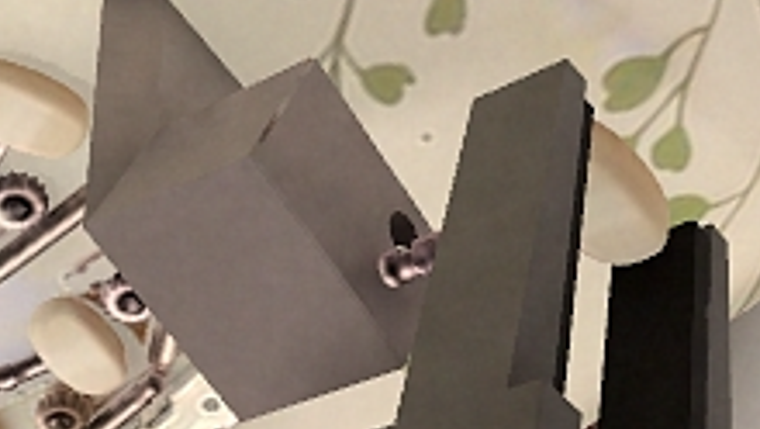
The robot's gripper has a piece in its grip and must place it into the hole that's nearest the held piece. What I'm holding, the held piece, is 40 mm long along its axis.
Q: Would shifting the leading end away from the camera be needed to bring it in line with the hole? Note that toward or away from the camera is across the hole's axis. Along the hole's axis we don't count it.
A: yes
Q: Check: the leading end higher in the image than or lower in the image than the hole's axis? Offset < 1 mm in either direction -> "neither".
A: lower
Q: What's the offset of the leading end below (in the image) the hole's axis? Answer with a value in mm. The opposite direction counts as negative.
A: 3.6
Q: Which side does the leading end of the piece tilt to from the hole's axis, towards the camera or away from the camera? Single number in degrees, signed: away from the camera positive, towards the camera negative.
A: 5
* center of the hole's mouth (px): [404, 235]
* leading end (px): [390, 269]
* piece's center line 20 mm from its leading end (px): [512, 223]
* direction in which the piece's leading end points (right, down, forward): [-0.80, 0.31, 0.51]
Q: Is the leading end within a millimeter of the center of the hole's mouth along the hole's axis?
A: yes
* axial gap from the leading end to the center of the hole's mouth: 0.6 mm
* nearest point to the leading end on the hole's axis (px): [407, 234]
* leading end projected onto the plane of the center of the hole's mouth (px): [387, 271]
